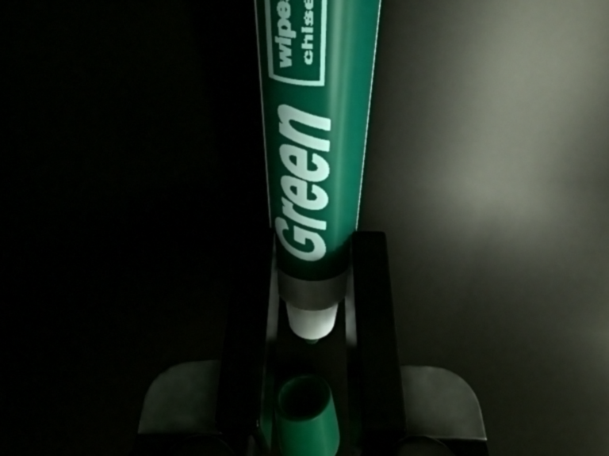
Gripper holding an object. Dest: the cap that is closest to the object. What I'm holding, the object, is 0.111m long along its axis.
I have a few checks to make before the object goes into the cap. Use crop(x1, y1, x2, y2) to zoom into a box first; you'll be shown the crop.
crop(140, 136, 460, 456)
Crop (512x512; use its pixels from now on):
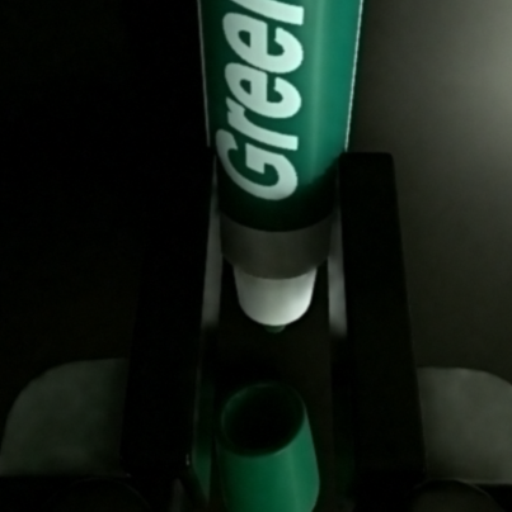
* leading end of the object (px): [274, 325]
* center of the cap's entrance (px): [259, 415]
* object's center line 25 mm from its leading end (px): [275, 214]
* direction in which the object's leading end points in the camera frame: [0.00, 0.77, 0.64]
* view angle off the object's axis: 37 degrees
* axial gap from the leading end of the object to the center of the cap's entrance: 20.3 mm
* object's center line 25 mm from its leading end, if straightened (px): [247, 203]
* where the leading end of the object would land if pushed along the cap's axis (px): [291, 404]

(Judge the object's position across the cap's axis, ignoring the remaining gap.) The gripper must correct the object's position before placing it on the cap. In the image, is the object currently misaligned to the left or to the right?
To the right

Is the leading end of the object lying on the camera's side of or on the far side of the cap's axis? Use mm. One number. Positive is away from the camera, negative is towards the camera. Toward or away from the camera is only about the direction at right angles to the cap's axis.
0.5

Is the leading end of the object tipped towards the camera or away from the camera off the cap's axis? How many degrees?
8 degrees away

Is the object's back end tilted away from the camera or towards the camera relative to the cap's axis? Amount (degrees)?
8 degrees towards

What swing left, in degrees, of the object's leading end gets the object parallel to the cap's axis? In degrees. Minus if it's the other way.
-8

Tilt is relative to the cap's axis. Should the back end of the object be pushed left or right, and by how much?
Left, 8°
